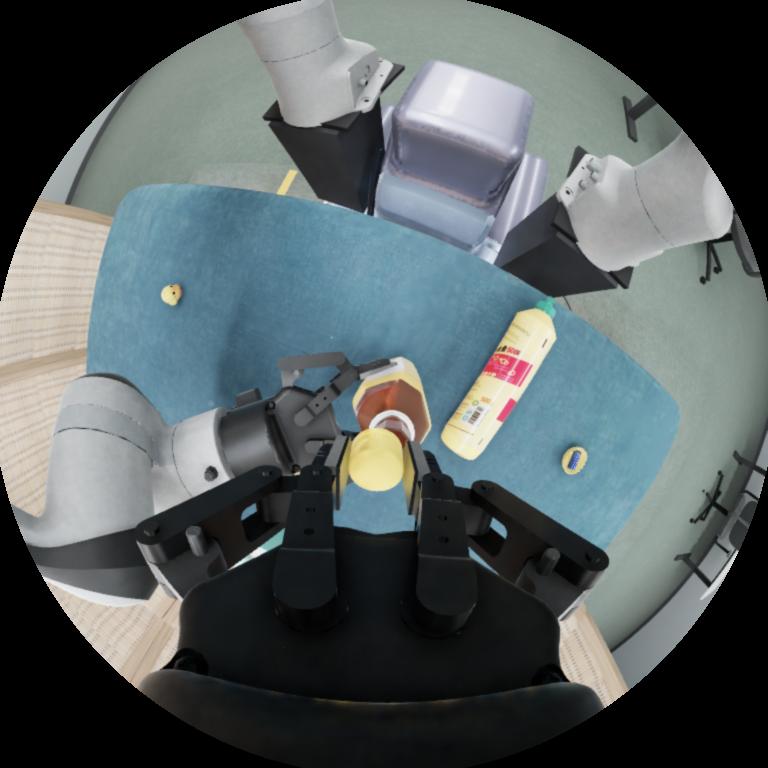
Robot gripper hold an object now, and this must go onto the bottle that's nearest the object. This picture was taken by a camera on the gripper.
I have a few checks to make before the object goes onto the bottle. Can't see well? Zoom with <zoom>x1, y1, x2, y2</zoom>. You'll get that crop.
<zoom>330, 390, 430, 490</zoom>
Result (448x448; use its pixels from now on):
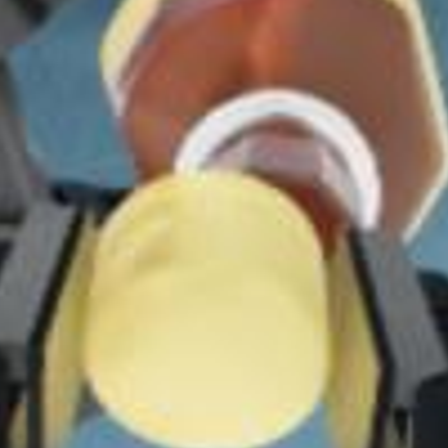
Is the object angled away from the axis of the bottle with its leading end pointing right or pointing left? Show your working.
Leading end at (213, 267)
10 mm back along its center line: (212, 316)
If it were straight, that would be at (207, 303)
The difference has a component of 6.5 px right
At about 8.42 px/mm, that's 6.5 / 8.42 = 0.8 mm
Its back end leans asin(0.8 / 10) = 5° that way, so its leading end points left
=> Left
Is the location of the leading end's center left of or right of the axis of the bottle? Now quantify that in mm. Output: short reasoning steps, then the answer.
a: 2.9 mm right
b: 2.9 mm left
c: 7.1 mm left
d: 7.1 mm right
Leading end at (213, 267), bottle at (272, 254)
Gap along the axis ≈ 3.9 mm
Pushed straight on, it lands at (216, 254)
Its miss has a component of 55.5 px left
Scale that way ≈ 7.77 px/mm
Offset = 55.5 / 7.77 = 7.1 mm
=> c
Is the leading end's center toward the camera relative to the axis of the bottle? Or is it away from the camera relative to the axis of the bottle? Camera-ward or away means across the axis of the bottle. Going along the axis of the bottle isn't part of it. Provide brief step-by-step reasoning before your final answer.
Leading end at (213, 267), bottle at (272, 254)
Gap along the axis ≈ 3.9 mm
Pushed straight on, it lands at (216, 254)
Its miss has a component of 7.4 px away from the camera
Scale that way ≈ 6.98 px/mm
Offset = 7.4 / 6.98 = 1.1 mm
=> Away
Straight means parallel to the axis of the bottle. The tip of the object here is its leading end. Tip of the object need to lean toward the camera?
No
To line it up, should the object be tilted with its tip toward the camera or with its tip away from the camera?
Tilt it 10° with its tip away from the camera.
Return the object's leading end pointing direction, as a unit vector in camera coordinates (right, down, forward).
[0.00, -0.38, 0.92]
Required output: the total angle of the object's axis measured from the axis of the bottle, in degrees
11
